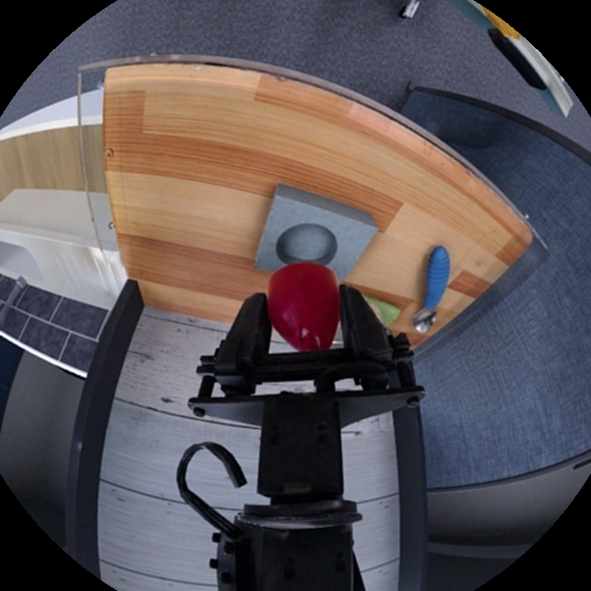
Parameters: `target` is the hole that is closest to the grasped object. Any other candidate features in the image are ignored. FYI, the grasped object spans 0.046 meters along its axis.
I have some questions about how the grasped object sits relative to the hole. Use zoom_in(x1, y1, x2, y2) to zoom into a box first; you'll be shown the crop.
zoom_in(220, 170, 410, 360)
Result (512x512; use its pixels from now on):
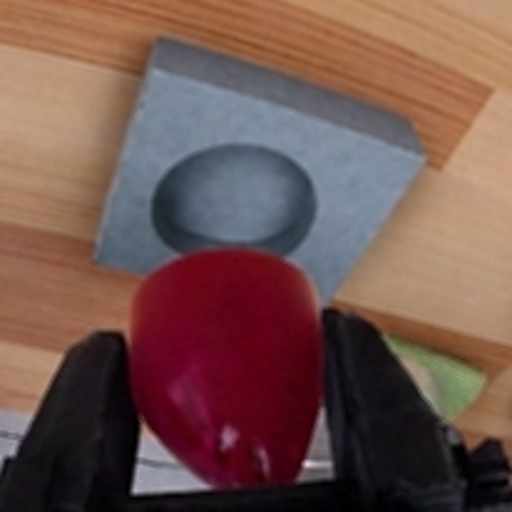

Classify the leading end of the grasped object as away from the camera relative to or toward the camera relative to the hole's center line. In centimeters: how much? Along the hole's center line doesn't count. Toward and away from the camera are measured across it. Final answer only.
Away, 0.05 cm

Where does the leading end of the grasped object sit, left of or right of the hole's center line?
Left

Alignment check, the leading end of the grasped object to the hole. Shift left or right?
Right

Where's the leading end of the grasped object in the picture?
x=224, y=313

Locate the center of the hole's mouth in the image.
x=234, y=212

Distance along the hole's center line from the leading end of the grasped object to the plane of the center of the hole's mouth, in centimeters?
3.42 cm

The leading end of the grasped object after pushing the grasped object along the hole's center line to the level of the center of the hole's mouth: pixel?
x=221, y=214
